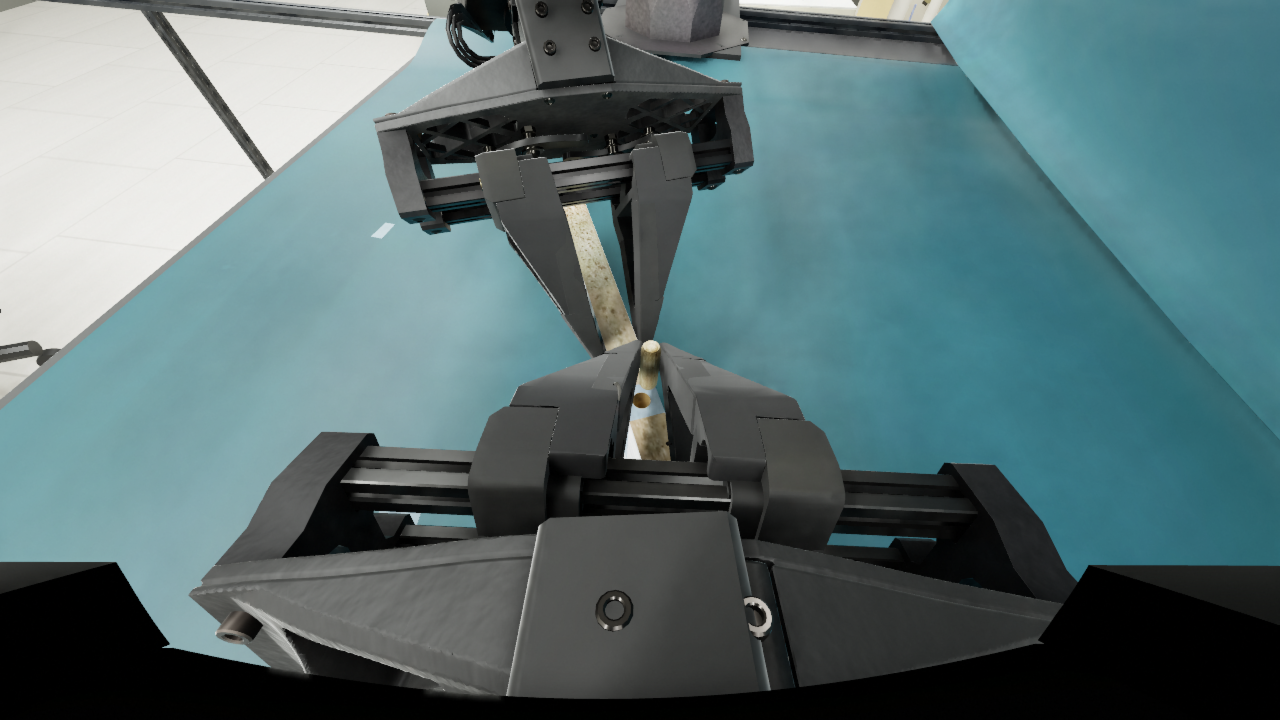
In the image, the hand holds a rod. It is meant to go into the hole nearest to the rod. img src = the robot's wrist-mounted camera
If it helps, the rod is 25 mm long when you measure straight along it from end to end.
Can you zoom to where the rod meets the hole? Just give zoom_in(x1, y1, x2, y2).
zoom_in(600, 330, 710, 440)
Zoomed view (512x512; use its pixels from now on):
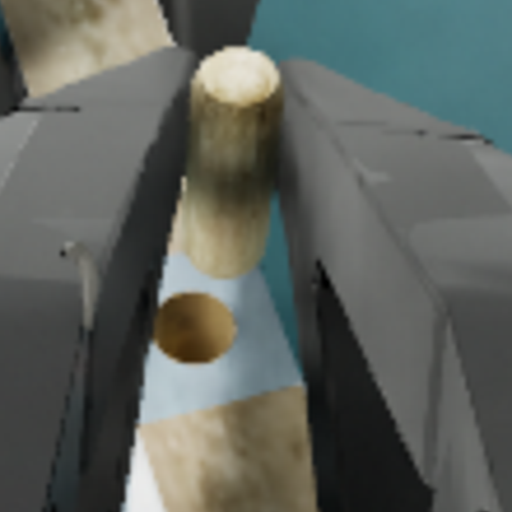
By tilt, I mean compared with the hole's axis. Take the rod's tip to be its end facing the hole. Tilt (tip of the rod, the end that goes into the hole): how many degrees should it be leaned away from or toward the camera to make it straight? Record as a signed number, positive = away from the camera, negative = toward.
4°
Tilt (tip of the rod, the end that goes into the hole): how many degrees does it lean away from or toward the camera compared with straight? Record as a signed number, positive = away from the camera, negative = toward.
-4°
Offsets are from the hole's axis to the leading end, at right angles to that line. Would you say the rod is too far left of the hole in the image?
No
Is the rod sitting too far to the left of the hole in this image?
No
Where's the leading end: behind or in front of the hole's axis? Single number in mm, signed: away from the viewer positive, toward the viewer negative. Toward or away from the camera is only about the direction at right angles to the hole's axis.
5.1
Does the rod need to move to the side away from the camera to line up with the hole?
No
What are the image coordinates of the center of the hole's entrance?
(193, 327)
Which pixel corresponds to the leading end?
(222, 252)
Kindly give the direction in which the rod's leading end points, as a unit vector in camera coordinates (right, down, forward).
[-0.04, 0.64, 0.77]
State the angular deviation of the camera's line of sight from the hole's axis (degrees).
31°
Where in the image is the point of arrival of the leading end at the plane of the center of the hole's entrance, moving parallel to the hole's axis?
(219, 283)
